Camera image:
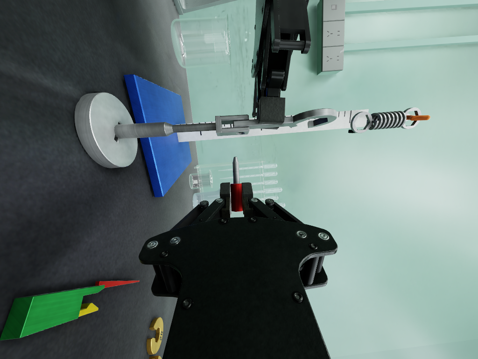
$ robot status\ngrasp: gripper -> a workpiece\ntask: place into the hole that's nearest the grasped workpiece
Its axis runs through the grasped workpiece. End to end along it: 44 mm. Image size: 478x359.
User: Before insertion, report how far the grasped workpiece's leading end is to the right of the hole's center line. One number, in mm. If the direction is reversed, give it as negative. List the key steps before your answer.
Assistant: Leading end at x=235, y=156, hole at x=240, y=133
Gap along the axis ≈ 18.5 mm
Pushed straight in, it lands at x=234, y=134
Its miss has a component of 6.5 px to the left
Scale that way ≈ 1.24 px/mm
Offset = 6.5 / 1.24 = 5.2 mm
Answer: -5.2
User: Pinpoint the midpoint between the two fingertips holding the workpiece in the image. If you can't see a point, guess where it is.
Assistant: x=236, y=191
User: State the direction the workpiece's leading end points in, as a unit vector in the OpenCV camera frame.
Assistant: [-0.04, -1.00, 0.00]
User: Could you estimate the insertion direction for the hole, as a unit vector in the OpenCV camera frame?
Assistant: [-0.06, -1.00, -0.01]
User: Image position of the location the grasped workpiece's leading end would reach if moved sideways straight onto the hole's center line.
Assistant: x=241, y=156
